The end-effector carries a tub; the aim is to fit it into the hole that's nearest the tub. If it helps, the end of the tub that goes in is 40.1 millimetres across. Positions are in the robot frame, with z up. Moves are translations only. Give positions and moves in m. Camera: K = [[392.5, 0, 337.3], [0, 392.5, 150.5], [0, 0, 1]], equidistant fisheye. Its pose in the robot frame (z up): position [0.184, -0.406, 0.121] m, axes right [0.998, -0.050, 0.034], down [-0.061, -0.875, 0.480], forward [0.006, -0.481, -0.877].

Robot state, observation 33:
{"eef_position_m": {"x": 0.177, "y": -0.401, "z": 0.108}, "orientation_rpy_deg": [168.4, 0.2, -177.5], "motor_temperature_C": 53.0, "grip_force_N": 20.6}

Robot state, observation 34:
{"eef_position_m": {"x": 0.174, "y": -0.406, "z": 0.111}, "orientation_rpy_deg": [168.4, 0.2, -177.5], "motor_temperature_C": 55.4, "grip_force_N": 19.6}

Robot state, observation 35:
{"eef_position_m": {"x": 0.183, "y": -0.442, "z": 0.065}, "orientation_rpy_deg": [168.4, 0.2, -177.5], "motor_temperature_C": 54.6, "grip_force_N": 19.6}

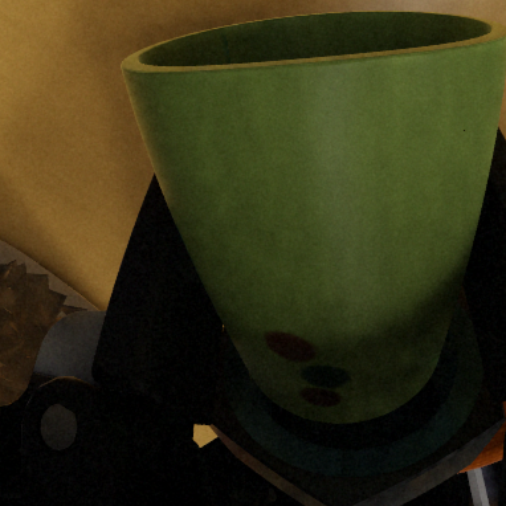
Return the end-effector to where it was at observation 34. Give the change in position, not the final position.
{"x": -0.009, "y": 0.036, "z": 0.046}

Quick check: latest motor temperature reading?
54.6 C
